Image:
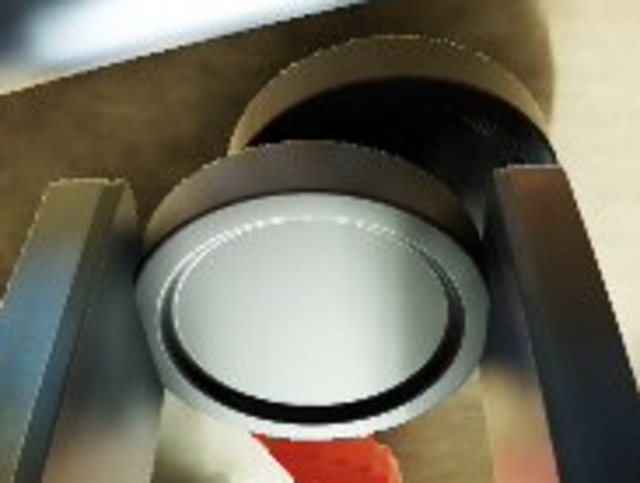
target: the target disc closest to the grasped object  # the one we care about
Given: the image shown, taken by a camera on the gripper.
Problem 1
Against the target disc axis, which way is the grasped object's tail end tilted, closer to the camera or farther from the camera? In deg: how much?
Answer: Closer, 4°
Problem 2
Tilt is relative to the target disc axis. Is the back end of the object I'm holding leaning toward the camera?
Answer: Yes.
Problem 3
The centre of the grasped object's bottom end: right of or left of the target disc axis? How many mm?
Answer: Left, 8.0 mm
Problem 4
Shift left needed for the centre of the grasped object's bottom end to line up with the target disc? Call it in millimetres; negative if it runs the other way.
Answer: -8.0
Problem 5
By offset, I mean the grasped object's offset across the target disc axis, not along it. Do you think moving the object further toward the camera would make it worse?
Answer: No
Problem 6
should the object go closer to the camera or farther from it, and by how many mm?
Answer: closer to the camera, 3.1 mm
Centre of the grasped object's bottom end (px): [311, 281]
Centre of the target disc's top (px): [395, 219]
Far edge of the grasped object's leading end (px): [322, 389]
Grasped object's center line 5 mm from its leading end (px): [311, 321]
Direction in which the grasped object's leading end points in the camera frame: [0.02, -0.62, 0.78]
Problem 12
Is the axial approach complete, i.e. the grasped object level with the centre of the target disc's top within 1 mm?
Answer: No
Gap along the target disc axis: 4.4 mm
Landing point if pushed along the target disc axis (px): [311, 247]
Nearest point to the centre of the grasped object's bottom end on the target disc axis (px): [399, 253]
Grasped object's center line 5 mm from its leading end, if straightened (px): [311, 324]
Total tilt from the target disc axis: 4°
